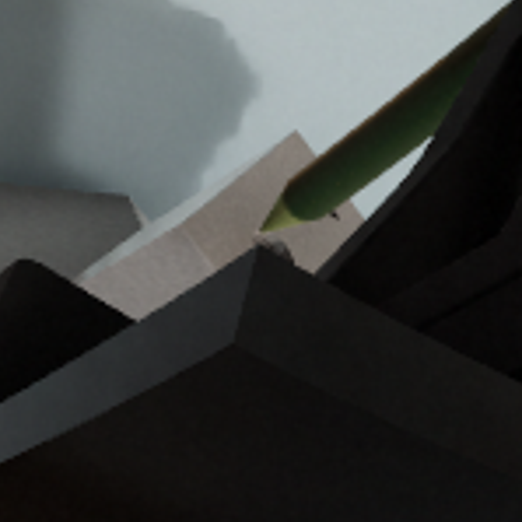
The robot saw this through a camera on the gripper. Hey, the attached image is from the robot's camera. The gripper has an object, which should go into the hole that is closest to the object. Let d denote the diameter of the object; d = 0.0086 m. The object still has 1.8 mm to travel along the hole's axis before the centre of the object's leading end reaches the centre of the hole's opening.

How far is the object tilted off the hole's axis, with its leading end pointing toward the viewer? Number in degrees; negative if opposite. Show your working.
If it were straight, the object would be seen about 60° from end-on
It's seen about 53° from end-on
Its rear end leans 60 - 53 = 7° toward the viewer, so its leading end points away from the viewer
Final answer: -7

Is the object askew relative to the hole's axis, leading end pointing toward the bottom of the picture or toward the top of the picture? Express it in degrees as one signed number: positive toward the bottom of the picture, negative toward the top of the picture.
+4

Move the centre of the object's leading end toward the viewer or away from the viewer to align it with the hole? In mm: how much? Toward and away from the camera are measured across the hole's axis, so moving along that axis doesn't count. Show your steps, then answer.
Leading end at (261, 231), hole at (274, 254)
Gap along the axis ≈ 1.8 mm
Pushed straight in, it lands at (253, 235)
Its miss has a component of 7.3 px toward the viewer
Scale that way ≈ 2.91 px/mm
Offset = 7.3 / 2.91 = 2.5 mm
Final answer: 2.5 mm away
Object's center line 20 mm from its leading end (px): (340, 172)
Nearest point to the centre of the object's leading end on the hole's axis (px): (282, 249)
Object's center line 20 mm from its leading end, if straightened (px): (351, 174)
